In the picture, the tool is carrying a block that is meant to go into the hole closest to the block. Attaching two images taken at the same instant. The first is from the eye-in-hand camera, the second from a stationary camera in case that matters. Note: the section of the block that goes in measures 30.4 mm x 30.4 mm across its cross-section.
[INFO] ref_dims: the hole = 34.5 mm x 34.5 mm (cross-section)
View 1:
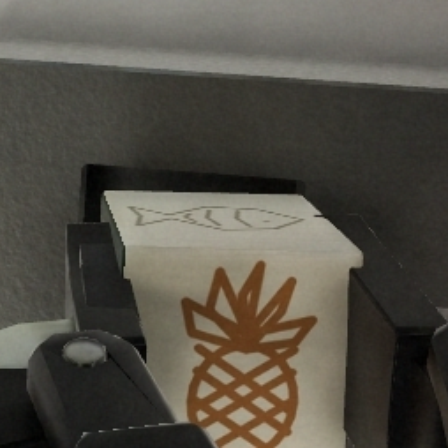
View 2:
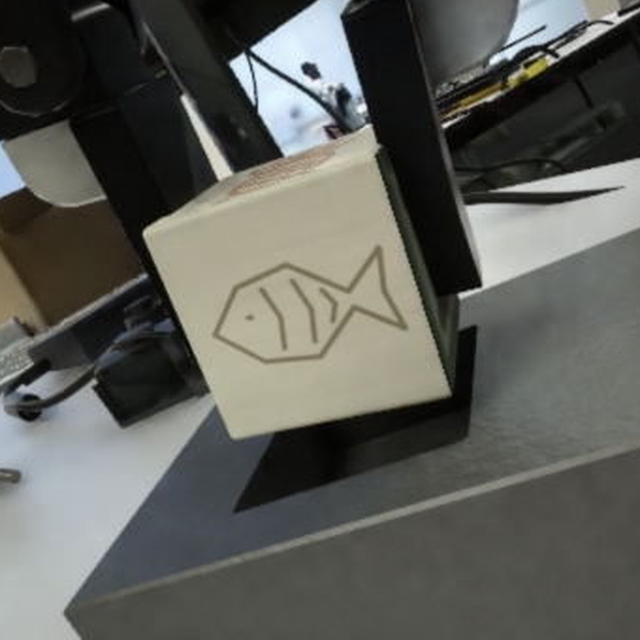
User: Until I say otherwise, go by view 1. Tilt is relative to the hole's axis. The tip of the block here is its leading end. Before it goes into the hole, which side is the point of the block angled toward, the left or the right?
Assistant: It's angled toward the left.
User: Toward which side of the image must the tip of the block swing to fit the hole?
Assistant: Right
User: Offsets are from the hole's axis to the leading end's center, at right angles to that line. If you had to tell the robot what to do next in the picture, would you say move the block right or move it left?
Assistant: I'd say move it left.
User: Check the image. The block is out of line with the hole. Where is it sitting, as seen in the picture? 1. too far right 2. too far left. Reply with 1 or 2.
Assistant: 1
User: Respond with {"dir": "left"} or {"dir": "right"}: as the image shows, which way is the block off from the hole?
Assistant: {"dir": "right"}
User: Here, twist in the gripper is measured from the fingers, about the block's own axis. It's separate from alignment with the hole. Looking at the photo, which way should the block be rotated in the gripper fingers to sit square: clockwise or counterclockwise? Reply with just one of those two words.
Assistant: counterclockwise
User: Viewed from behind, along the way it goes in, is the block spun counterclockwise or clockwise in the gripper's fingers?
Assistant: clockwise
